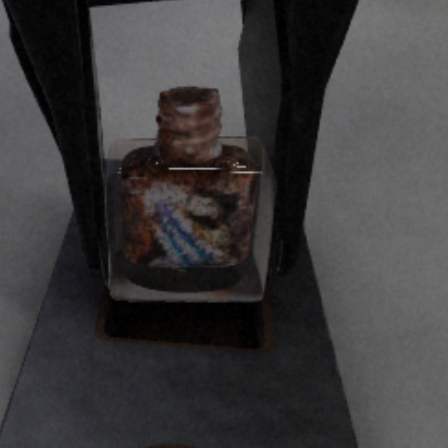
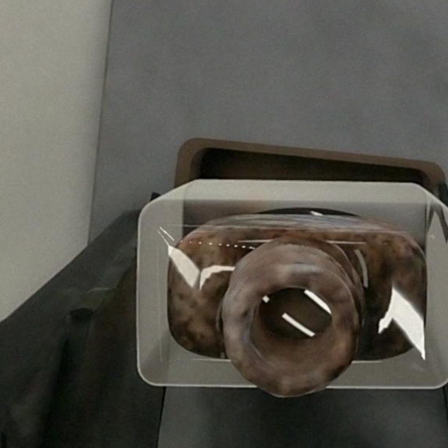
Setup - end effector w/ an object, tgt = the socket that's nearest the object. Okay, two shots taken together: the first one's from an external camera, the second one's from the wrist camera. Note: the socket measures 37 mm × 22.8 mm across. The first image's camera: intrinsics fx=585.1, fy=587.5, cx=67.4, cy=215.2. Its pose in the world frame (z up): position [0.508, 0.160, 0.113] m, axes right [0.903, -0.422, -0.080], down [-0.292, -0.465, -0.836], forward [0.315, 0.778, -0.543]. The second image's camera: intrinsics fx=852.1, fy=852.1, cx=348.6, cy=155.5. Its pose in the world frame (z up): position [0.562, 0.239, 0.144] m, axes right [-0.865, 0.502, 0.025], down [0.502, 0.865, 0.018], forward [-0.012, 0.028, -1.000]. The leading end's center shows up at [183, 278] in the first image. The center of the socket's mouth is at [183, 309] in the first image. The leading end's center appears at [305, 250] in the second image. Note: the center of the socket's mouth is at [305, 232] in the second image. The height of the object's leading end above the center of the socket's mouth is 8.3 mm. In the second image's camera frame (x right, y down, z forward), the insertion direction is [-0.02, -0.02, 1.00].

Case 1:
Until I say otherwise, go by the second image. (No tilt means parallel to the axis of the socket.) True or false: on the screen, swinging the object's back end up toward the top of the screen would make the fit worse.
False

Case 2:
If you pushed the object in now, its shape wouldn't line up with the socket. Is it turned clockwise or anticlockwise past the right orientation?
It's turned anticlockwise past it.

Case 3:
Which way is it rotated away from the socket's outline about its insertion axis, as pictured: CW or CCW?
CCW

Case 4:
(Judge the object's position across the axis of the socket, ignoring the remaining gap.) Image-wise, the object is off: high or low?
Low

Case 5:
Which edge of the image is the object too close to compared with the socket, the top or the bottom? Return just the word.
bottom

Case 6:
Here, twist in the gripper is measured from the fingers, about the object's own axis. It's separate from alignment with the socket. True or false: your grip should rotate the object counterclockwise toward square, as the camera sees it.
True

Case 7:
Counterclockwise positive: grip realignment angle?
+2°
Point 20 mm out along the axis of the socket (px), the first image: [185, 242]
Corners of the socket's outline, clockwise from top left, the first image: [114, 275], [259, 283], [267, 350], [101, 336]
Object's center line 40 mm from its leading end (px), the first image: [188, 120]
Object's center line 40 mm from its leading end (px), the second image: [293, 317]
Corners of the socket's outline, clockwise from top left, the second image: [191, 145], [434, 169], [418, 318], [176, 294]
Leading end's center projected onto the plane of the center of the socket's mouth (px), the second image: [306, 243]
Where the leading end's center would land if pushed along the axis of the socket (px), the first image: [182, 304]

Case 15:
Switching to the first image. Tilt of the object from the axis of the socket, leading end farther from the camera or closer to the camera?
Closer

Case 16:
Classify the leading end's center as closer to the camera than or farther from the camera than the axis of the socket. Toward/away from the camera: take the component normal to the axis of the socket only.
Farther

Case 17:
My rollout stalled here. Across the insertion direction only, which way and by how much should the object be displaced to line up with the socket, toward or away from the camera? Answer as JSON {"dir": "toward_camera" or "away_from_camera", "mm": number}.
{"dir": "toward_camera", "mm": 1.7}

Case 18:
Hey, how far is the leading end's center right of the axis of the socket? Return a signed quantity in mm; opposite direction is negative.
-0.3
